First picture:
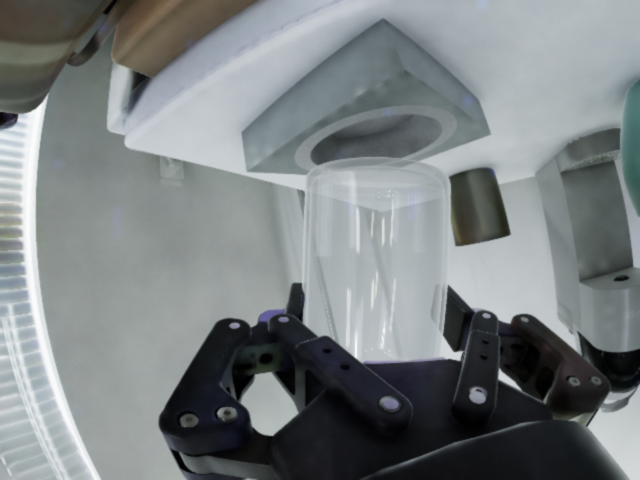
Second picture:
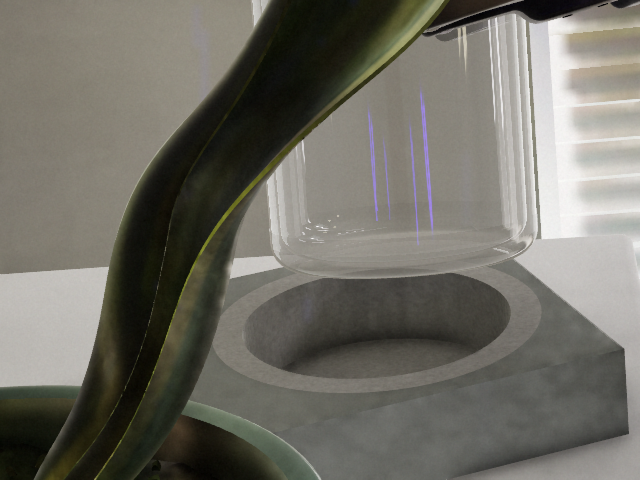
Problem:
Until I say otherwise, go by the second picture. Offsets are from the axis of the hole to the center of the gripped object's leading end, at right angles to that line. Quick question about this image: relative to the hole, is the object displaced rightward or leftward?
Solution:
It's displaced rightward.
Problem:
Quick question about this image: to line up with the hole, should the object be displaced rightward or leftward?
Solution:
It should be displaced leftward.
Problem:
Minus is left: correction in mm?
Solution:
-9.8 mm
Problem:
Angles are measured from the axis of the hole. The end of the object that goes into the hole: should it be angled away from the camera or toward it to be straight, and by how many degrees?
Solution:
Away from the camera, 13.6°
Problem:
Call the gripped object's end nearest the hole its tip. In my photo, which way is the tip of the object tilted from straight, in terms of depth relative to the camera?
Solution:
Toward the camera
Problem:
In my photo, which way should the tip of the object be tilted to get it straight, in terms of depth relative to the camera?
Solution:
Away from the camera
